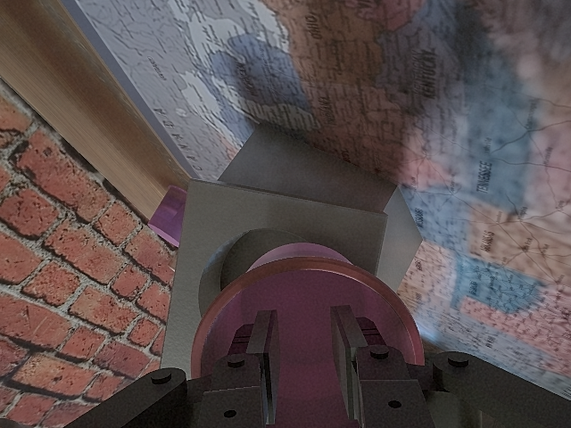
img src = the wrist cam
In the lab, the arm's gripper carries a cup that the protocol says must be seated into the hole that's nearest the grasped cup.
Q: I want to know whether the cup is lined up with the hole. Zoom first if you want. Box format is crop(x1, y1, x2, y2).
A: crop(140, 98, 470, 428)
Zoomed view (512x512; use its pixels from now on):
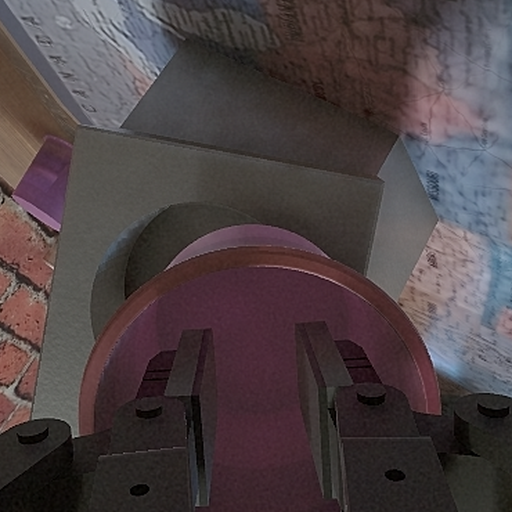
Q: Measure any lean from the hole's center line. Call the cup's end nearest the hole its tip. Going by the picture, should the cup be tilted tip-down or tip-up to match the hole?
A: tip-down
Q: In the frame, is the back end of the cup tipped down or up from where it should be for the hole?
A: down
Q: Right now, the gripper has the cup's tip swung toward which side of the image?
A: Left
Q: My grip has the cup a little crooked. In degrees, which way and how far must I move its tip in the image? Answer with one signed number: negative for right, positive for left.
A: -8.9°
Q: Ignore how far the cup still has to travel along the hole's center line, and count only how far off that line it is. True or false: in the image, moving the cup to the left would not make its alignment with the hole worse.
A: True
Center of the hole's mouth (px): (197, 314)
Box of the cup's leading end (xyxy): [151, 224, 352, 415]
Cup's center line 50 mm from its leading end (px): (258, 417)
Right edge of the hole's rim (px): (311, 319)
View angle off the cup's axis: 22.0 deg
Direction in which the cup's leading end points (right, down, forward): [0.01, -0.17, 0.99]
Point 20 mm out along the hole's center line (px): (181, 333)
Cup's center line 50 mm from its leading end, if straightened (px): (220, 387)
